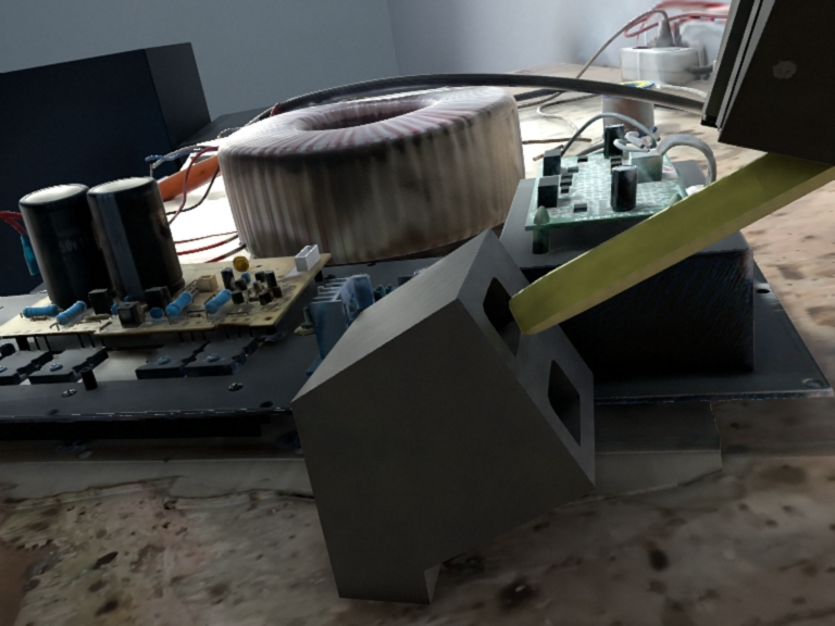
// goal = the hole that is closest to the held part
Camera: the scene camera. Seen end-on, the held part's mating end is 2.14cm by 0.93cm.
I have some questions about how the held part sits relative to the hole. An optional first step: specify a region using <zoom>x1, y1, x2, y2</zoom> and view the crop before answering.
<zoom>390, 80, 780, 470</zoom>
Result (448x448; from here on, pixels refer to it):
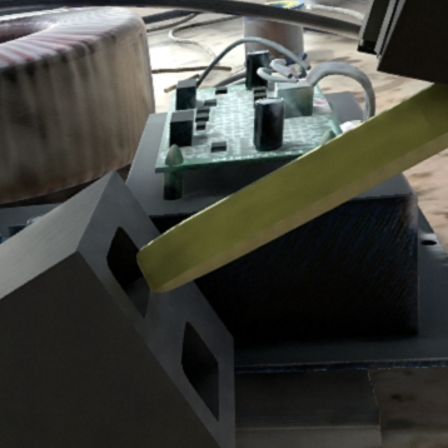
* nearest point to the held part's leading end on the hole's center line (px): (142, 260)
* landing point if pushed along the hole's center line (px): (137, 281)

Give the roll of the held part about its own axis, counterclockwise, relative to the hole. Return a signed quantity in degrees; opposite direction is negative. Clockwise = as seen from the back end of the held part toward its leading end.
-25

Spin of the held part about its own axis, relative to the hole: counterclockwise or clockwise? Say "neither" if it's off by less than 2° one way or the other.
clockwise
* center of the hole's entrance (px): (130, 267)

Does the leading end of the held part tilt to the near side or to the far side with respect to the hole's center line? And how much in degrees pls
near side, 1°

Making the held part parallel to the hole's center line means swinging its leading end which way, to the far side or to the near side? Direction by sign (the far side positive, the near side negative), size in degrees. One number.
+1
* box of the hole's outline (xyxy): [106, 226, 152, 317]
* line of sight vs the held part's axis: 76°
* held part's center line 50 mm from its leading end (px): (385, 149)

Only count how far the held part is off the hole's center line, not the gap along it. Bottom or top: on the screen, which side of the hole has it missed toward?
bottom

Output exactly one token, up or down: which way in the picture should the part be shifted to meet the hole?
up

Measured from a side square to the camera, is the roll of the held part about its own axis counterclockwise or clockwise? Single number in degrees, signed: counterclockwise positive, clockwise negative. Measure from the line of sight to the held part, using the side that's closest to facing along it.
-9
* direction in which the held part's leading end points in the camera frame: [-0.81, 0.46, 0.35]
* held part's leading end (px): (149, 274)
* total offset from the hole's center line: 3.3 mm
